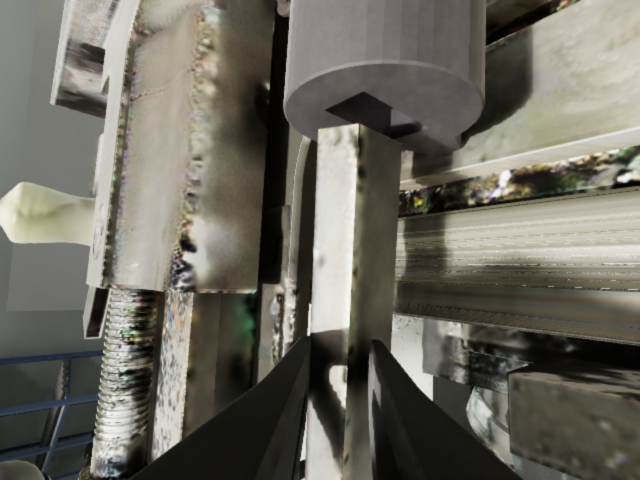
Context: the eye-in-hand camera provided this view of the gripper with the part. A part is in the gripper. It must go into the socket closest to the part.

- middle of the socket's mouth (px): (378, 119)
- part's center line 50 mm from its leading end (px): (355, 287)
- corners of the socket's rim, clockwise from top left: (324, 110), (363, 91), (429, 128), (390, 140)
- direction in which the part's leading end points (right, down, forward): [0.04, -1.00, -0.07]
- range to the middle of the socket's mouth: 12.0 cm
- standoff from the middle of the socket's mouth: 4.8 mm
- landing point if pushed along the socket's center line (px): (363, 122)
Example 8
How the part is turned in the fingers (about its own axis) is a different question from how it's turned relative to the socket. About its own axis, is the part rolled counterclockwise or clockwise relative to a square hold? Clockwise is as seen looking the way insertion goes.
counterclockwise
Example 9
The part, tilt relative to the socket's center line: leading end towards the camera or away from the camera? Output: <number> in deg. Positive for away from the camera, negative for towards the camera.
-9
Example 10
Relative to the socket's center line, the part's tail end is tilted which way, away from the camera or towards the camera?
away
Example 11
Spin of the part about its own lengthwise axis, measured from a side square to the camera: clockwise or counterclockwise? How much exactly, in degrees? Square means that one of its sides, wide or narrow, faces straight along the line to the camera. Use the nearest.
counterclockwise, 30°
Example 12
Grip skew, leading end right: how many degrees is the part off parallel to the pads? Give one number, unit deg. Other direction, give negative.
0
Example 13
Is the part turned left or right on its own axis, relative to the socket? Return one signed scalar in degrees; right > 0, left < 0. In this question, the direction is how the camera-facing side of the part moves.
14
